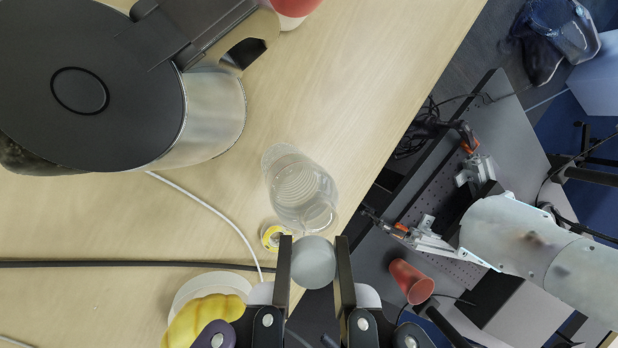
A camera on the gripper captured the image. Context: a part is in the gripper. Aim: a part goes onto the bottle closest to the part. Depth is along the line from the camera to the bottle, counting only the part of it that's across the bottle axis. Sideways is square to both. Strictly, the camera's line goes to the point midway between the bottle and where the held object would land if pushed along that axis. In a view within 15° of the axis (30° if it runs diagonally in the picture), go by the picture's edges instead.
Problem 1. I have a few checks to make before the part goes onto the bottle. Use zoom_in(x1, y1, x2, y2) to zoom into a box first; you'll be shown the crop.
zoom_in(240, 190, 350, 300)
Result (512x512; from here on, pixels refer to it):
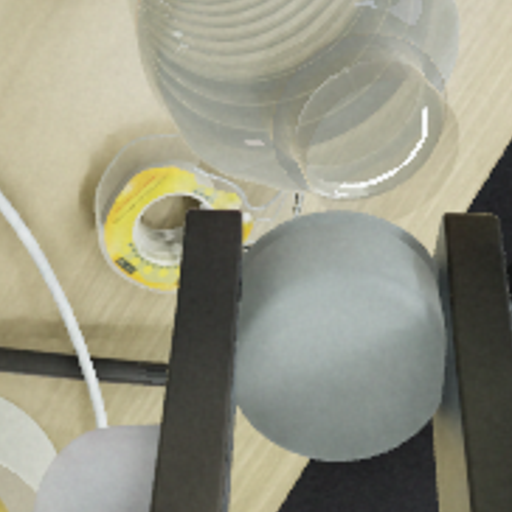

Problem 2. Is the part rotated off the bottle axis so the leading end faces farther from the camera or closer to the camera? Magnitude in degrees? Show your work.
Leading end at (336, 307)
10 mm back along its center line: (338, 360)
If it were straight, that would be at (360, 361)
The difference has a component of 9.9 px closer to the camera
At about 6.24 px/mm, that's 9.9 / 6.24 = 1.6 mm
Its back end leans asin(1.6 / 10) = 9° that way, so its leading end points farther from the camera
Answer: Farther, 9°

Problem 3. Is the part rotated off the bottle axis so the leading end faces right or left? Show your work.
Leading end at (336, 307)
10 mm back along its center line: (338, 360)
If it were straight, that would be at (360, 361)
The difference has a component of 18.5 px left
At about 8.34 px/mm, that's 18.5 / 8.34 = 2.2 mm
Its back end leans asin(2.2 / 10) = 13° that way, so its leading end points right
Answer: Right
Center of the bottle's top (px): (369, 130)
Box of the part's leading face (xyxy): [224, 208, 447, 401]
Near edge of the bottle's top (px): (337, 70)
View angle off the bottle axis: 35°
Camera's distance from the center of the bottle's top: 15.7 cm
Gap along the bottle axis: 29.5 mm
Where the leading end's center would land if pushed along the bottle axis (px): (281, 187)
